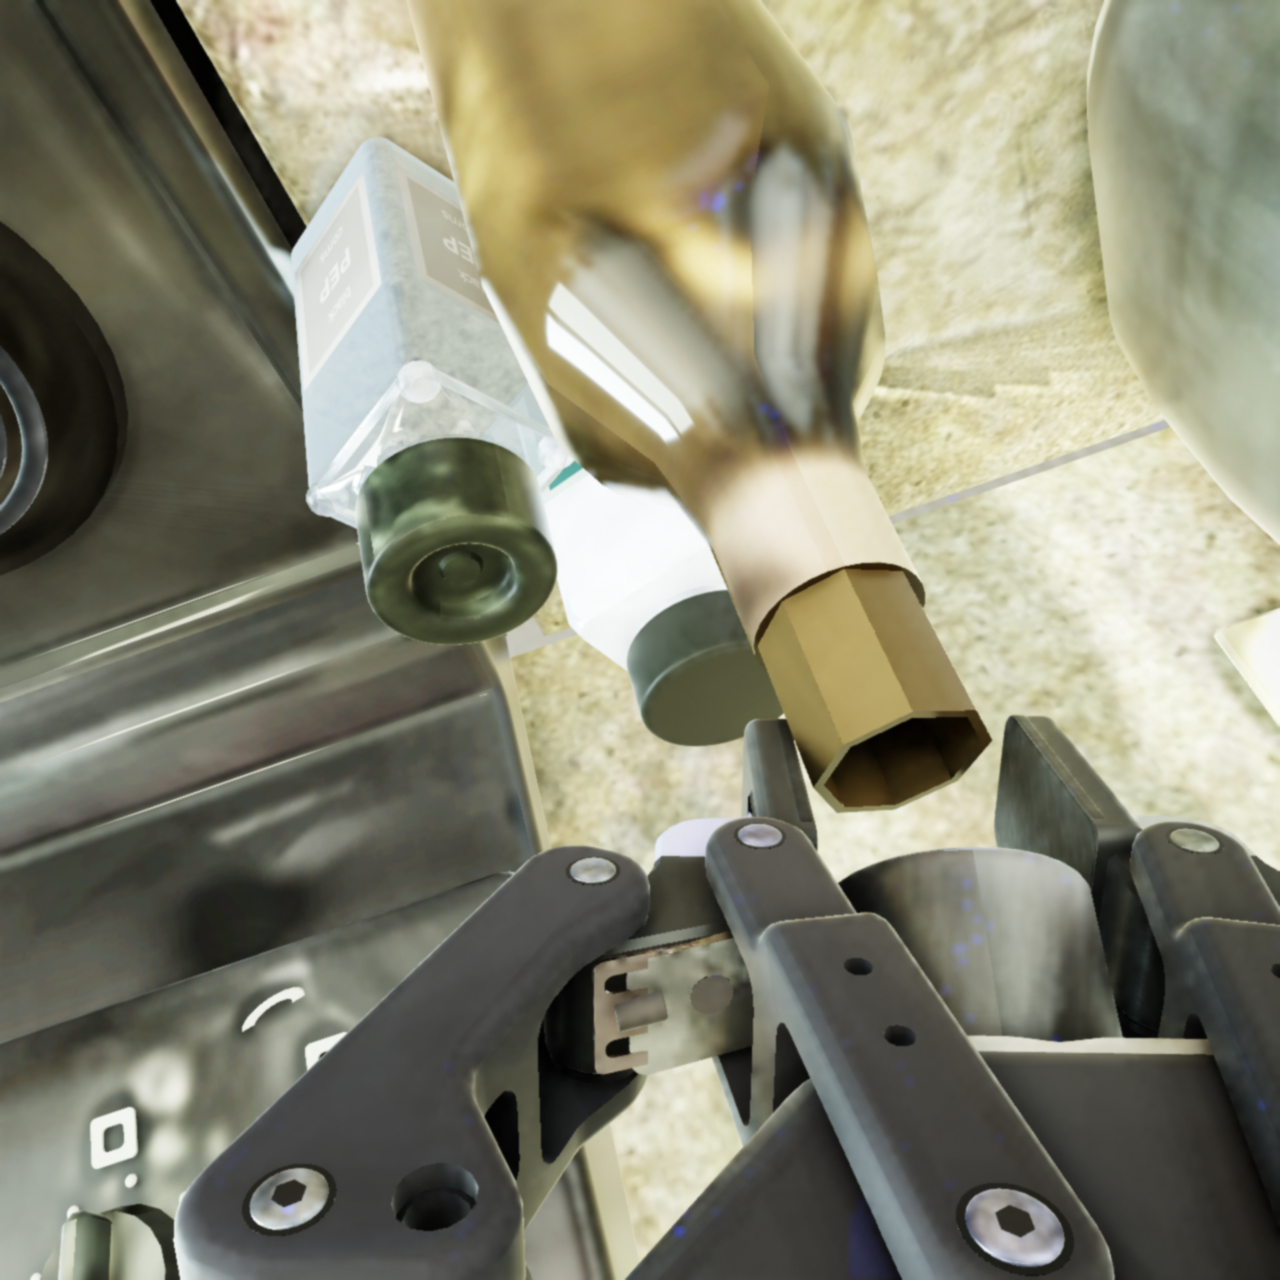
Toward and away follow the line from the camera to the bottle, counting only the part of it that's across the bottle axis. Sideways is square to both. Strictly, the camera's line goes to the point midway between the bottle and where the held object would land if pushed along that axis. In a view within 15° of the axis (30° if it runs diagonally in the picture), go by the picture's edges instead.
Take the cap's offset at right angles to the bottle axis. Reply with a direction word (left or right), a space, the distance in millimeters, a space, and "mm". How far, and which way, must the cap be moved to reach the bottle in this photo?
right 1.3 mm

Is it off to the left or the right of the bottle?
left

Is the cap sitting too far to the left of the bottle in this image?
Yes

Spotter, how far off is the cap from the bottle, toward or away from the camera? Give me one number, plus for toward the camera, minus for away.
+7.4 mm

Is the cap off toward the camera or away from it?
toward

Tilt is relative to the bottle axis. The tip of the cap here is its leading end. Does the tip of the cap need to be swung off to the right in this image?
No.

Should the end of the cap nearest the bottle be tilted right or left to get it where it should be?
left
